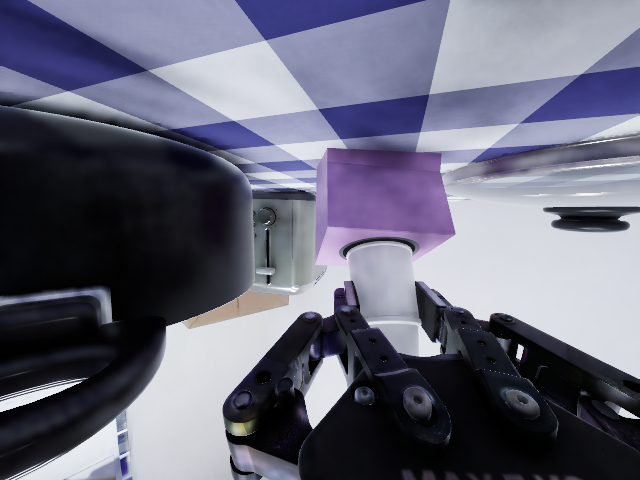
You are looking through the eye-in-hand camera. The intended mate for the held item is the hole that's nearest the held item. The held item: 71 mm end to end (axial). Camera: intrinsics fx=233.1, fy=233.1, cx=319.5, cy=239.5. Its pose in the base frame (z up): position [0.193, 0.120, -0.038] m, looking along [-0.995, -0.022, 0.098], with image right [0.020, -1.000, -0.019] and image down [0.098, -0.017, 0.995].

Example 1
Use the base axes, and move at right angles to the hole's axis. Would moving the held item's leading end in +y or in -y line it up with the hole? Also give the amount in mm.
-y, 0.7 mm

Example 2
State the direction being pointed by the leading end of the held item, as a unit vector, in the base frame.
[-0.54, 0.00, -0.84]

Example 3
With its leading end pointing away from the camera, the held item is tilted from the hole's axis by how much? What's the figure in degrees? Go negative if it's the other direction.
3

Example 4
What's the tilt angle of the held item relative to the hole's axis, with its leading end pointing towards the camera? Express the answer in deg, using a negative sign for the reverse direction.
-3

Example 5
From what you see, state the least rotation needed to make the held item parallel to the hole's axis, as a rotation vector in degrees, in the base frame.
[0, -3, 0]

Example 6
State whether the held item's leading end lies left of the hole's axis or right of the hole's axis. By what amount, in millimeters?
right, 0.1 mm

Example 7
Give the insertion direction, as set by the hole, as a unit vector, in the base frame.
[-0.49, 0.00, -0.87]

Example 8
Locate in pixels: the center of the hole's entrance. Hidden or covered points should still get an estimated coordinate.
[377, 252]

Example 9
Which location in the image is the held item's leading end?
[378, 254]

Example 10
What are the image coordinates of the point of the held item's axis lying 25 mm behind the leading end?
[382, 288]

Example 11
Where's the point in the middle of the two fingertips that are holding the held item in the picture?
[381, 292]

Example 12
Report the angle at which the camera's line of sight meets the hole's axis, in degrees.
70°

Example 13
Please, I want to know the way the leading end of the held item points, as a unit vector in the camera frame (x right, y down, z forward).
[0.01, -0.89, 0.45]

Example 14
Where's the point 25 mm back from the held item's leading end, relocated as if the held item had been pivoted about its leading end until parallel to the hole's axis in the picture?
[381, 288]

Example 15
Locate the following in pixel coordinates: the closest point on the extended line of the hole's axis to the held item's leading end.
[378, 255]

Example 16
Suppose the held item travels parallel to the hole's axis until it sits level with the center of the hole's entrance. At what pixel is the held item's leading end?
[378, 250]
